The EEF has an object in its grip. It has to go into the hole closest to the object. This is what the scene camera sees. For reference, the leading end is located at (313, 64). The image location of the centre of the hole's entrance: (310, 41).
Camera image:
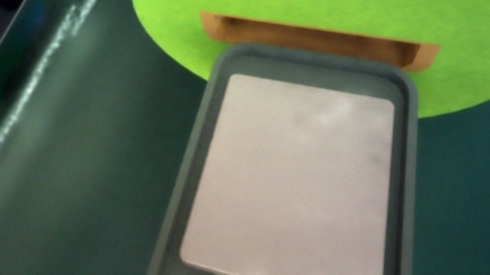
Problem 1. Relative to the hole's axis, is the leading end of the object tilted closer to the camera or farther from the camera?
Farther

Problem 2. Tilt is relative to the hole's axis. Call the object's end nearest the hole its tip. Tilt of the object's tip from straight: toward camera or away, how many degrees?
Away, 10°

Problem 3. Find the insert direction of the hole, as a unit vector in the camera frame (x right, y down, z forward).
[0.29, -0.87, 0.39]

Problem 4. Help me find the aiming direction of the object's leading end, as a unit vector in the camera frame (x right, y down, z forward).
[0.31, -0.78, 0.54]

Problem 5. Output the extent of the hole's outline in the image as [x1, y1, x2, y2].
[214, 14, 420, 66]

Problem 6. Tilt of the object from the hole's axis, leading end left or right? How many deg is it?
Left, 1°

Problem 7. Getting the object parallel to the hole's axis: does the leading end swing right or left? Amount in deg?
Right, 1°

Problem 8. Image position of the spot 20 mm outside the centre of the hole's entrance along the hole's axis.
(296, 109)

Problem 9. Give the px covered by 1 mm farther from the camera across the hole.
1.9

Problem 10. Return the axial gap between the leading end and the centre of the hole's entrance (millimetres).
3.9 mm

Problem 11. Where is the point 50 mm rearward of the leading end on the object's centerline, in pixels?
(280, 242)

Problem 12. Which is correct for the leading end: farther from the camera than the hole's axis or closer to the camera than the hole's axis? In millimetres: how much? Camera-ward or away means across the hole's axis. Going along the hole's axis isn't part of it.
Farther, 5.0 mm

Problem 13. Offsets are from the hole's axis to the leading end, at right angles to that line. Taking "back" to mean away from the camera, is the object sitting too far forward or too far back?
too far back
